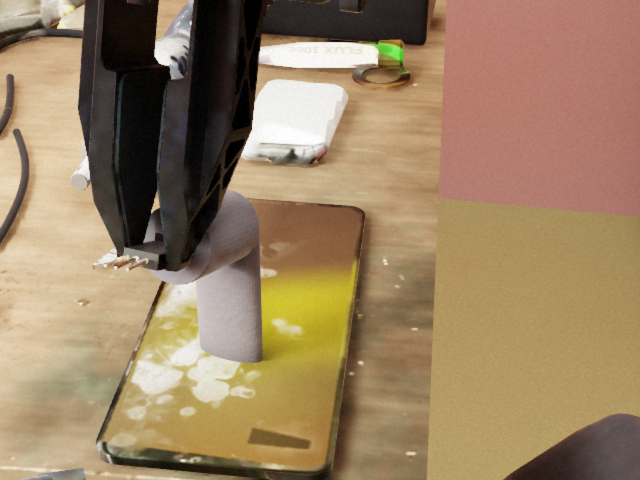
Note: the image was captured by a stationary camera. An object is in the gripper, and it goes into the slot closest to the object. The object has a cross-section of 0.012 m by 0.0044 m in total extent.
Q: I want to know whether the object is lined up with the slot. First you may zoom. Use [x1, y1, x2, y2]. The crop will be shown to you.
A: [80, 180, 230, 330]
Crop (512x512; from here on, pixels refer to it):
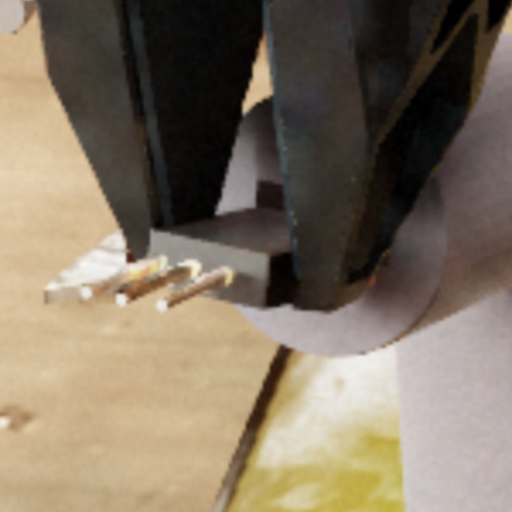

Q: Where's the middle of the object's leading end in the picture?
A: (316, 245)

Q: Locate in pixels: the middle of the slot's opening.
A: (322, 223)

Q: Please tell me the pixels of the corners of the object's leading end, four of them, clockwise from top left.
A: (256, 205), (382, 232), (376, 284), (250, 257)

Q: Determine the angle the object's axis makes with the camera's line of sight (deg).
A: 28

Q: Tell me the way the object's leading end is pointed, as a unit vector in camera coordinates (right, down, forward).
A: [0.34, -0.11, 0.93]

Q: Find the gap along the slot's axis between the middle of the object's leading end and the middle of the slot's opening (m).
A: 0.001

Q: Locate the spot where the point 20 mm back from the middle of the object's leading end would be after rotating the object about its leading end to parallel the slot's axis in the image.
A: (200, 291)

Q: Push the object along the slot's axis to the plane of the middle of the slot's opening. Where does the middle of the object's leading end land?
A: (322, 242)

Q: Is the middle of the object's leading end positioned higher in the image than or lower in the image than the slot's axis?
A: Lower

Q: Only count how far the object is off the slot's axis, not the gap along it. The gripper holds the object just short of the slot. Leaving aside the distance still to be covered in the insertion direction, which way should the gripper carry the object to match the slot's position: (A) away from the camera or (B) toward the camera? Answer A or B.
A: B

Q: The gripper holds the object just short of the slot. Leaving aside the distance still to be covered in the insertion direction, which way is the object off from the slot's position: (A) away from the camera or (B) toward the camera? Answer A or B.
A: A

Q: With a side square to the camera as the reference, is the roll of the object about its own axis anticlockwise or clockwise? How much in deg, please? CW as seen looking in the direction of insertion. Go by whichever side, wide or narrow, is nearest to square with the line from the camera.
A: 24° clockwise

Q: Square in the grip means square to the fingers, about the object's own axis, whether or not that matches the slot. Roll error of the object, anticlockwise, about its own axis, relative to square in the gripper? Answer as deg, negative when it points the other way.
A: 0
